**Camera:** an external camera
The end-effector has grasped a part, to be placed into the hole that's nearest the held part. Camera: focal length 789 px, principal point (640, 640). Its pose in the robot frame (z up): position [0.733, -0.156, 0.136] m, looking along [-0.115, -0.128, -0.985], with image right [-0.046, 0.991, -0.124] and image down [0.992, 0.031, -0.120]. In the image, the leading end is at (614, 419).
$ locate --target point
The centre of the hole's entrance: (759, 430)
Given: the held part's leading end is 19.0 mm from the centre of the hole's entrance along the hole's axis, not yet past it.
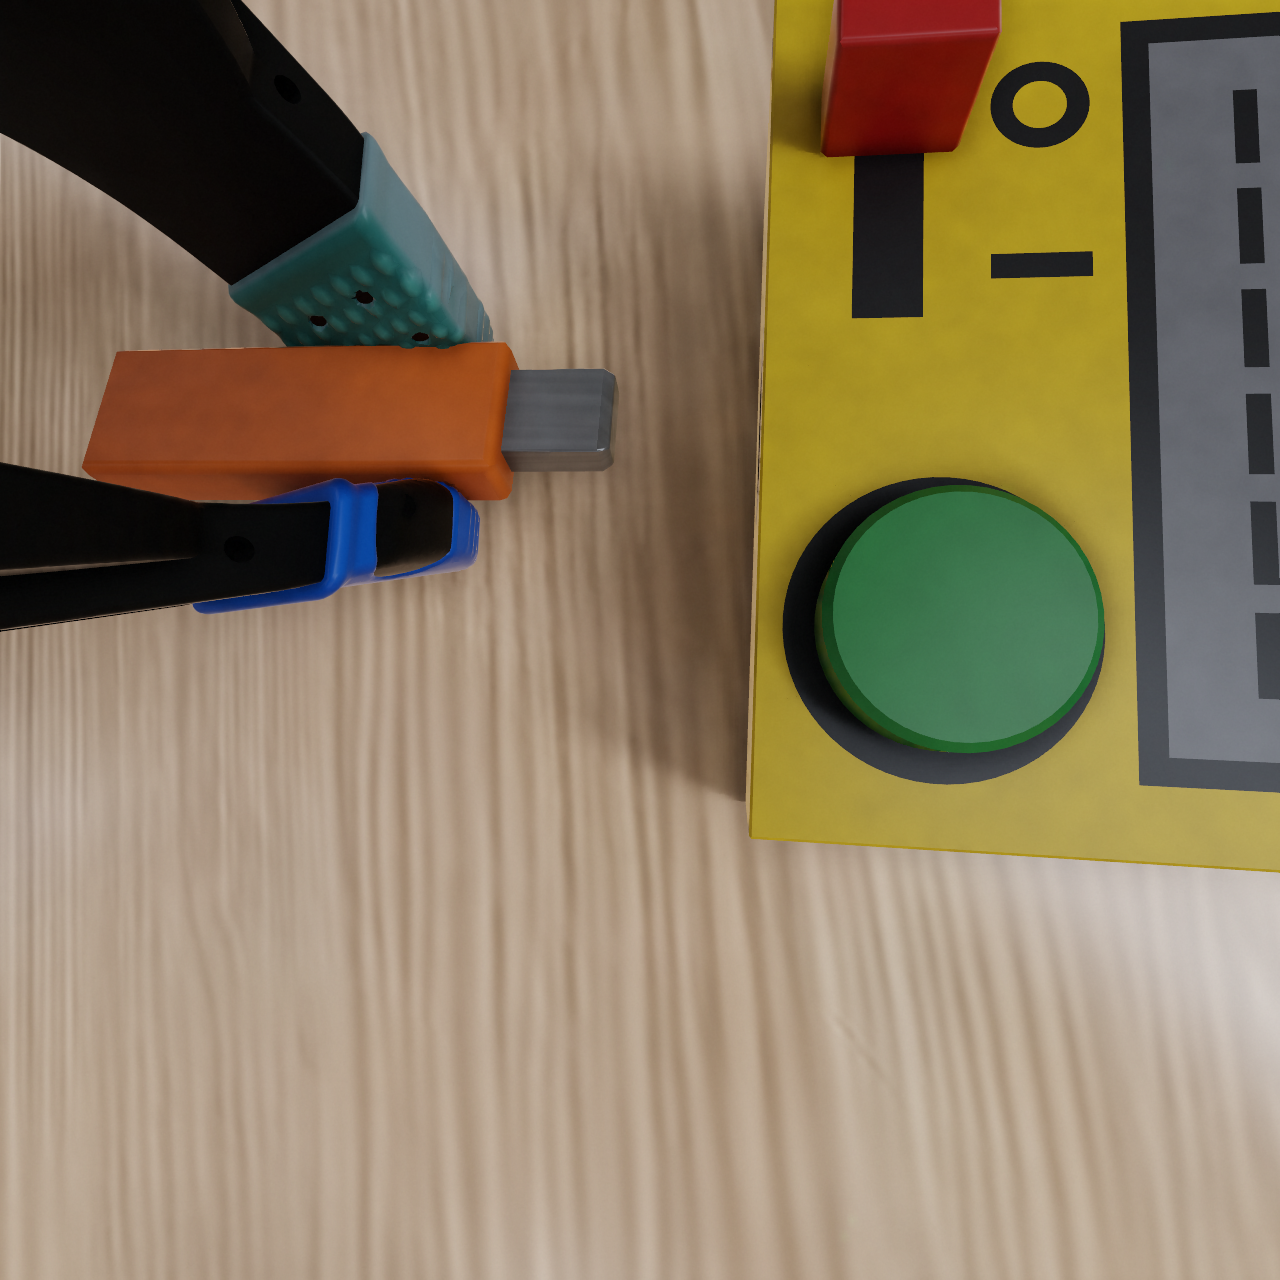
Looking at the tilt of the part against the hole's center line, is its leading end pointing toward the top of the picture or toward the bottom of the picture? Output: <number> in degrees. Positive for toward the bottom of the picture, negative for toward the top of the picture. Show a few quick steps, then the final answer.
Leading end at (614, 419)
50 mm back along its center line: (261, 423)
If it were straight, that would be at (262, 421)
The difference has a component of 2.4 px toward the bottom of the picture
At about 7.48 px/mm, that's 2.4 / 7.48 = 0.3 mm
Its rear end leans asin(0.3 / 50) = 0° that way
Answer: 0
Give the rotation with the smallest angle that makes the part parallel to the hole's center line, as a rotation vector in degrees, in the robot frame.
[0, 0, 0]
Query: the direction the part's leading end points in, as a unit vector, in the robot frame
[-0.01, 1.00, 0.00]
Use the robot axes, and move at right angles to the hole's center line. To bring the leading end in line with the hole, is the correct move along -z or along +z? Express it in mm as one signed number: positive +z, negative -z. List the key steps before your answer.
Move toward the bottom of the picture ≈ 1.4 mm, along [0.93, 0.00, -0.37]
Move to the far side ≈ 4.3 mm, along [-0.37, 0.00, -0.93]
z: 1.4 × -0.37 + 4.3 × -0.93 = -4.5 mm
Answer: -4.5
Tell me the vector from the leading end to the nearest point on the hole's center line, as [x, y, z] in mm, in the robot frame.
[-0.3, 0.0, -4.5]
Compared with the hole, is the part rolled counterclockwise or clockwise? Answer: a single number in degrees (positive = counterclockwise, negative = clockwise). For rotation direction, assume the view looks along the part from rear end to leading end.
11
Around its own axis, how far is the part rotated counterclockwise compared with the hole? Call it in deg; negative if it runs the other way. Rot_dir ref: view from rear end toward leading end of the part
11
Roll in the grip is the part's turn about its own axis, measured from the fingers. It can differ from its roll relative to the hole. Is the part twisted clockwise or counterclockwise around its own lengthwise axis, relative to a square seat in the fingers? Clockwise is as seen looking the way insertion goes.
counterclockwise
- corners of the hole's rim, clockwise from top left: (762, 365), (759, 474), (757, 492), (760, 390)
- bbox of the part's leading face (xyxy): [608, 366, 620, 472]
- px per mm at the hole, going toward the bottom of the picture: 7.7
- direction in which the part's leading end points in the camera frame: [0.99, 0.02, -0.12]
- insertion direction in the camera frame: [0.99, 0.03, -0.13]
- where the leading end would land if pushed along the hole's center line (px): (760, 419)
